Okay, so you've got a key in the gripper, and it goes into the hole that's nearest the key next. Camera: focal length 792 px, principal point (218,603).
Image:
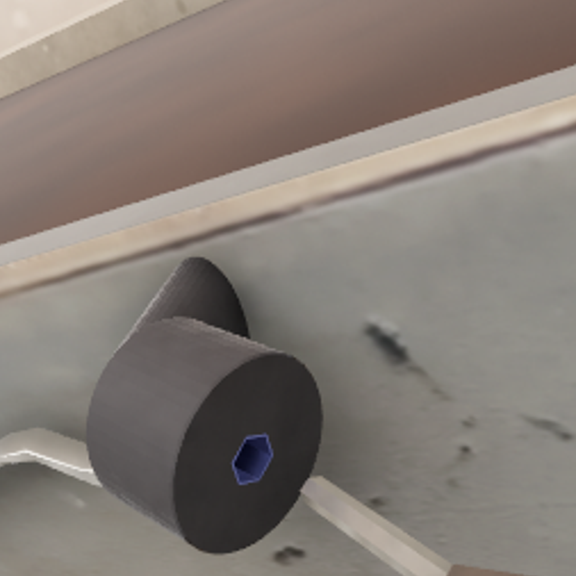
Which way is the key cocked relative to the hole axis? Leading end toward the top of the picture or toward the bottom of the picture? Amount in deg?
up, 5°
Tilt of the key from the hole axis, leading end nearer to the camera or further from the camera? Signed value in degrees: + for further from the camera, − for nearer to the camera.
14
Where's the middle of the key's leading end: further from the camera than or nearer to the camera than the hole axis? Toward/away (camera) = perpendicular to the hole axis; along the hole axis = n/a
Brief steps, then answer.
Leading end at (312,489), hole at (252,459)
Gap along the axis ≈ 13.2 mm
Pushed straight in, it lands at (272,469)
Its miss has a component of 22.0 px further from the camera
Scale that way ≈ 2.57 px/mm
Offset = 22.0 / 2.57 = 8.6 mm
Answer: further
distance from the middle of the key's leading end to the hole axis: 8.6 mm
